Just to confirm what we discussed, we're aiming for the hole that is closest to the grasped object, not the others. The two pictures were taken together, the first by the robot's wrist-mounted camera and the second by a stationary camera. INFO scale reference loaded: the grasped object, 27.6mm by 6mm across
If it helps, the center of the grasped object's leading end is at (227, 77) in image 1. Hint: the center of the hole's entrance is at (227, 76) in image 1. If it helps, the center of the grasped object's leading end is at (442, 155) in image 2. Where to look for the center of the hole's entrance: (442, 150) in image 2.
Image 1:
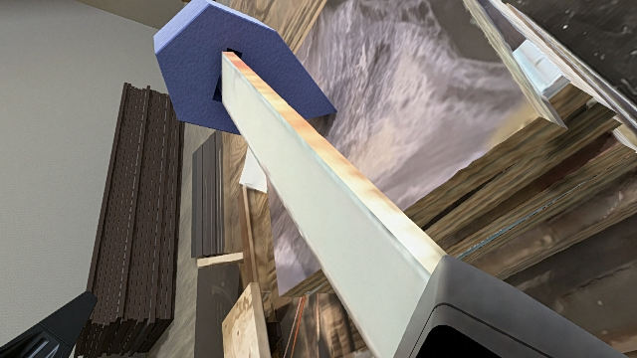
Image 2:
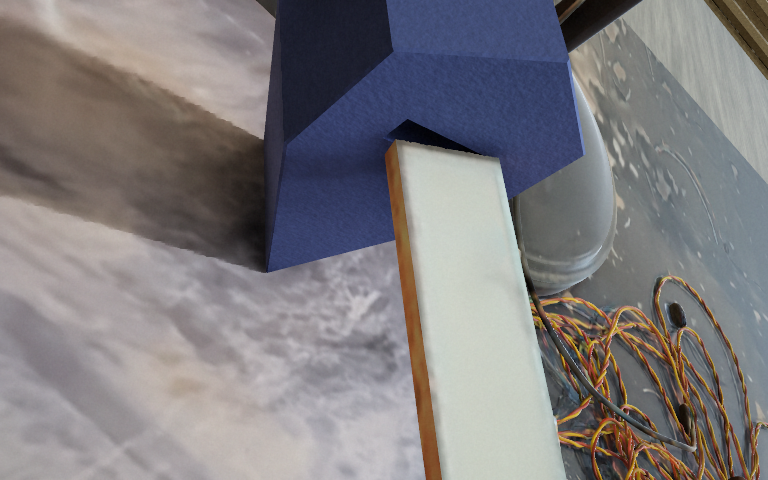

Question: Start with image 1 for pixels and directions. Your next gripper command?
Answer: Turn the grasped object 16 degrees clockwise, as seen from its back end. Then slide it straight in.
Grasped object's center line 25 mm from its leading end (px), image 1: (237, 90)
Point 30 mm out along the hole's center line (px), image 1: (237, 93)
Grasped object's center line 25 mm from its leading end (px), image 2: (458, 250)
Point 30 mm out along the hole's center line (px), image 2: (460, 263)
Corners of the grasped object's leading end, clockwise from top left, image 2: (395, 138), (498, 157), (485, 170), (384, 153)
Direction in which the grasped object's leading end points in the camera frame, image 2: [-0.11, -0.89, 0.45]
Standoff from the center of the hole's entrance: 1.6 mm
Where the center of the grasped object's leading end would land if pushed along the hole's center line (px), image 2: (441, 149)
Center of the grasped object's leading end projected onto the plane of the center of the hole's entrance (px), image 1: (226, 77)
